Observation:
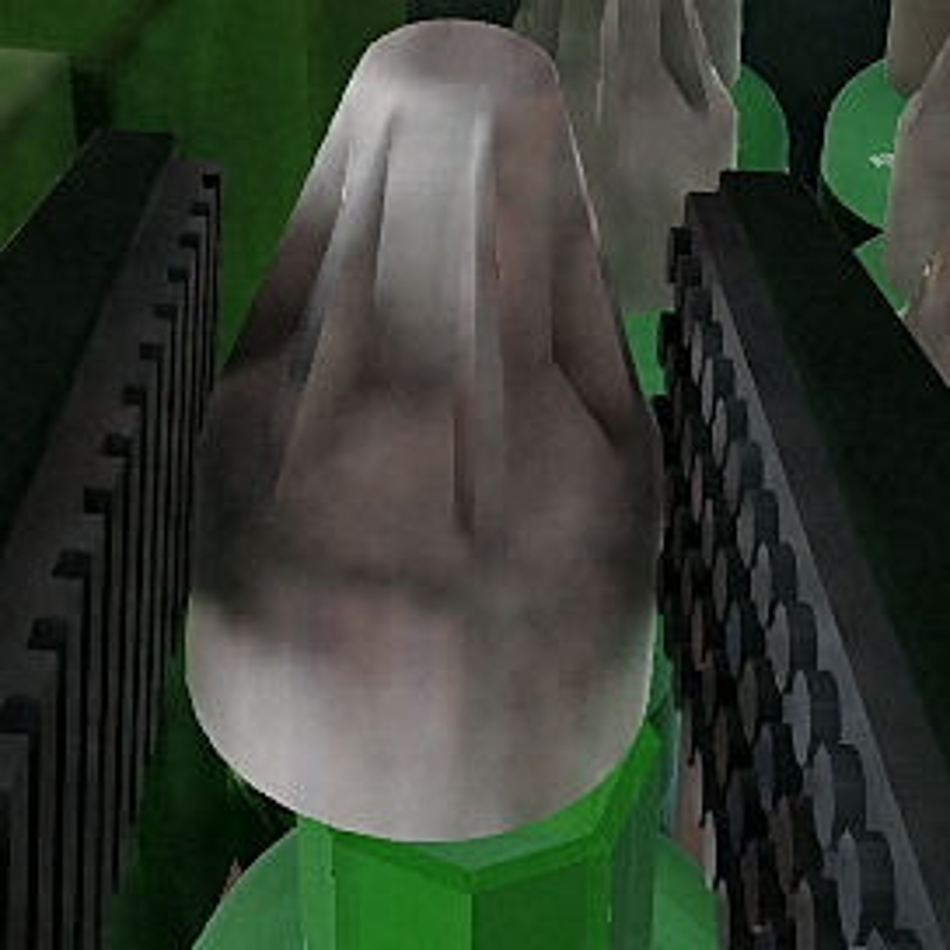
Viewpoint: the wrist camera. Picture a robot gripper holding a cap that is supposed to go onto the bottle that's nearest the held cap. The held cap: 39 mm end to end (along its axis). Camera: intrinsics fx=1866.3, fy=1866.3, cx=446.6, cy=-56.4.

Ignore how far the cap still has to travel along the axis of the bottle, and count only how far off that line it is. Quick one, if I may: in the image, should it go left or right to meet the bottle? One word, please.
right
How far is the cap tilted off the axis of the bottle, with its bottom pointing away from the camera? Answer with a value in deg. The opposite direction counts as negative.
-1
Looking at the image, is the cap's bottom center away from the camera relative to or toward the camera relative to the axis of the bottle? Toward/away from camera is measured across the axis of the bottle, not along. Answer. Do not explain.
away
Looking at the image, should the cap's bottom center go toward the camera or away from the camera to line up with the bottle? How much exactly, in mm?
toward, 2 mm
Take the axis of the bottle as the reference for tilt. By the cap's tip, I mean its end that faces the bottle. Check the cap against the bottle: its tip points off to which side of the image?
Left
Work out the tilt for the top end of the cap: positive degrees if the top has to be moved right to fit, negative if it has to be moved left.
-4°
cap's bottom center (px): [418, 656]
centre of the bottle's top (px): [476, 737]
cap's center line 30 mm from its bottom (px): [450, 208]
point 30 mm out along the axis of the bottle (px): [477, 303]
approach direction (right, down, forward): [0.00, 0.92, 0.38]
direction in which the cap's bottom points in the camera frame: [-0.06, 0.93, 0.37]
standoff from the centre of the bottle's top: 5 mm
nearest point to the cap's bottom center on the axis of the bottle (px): [477, 677]
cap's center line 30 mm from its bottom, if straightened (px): [412, 212]
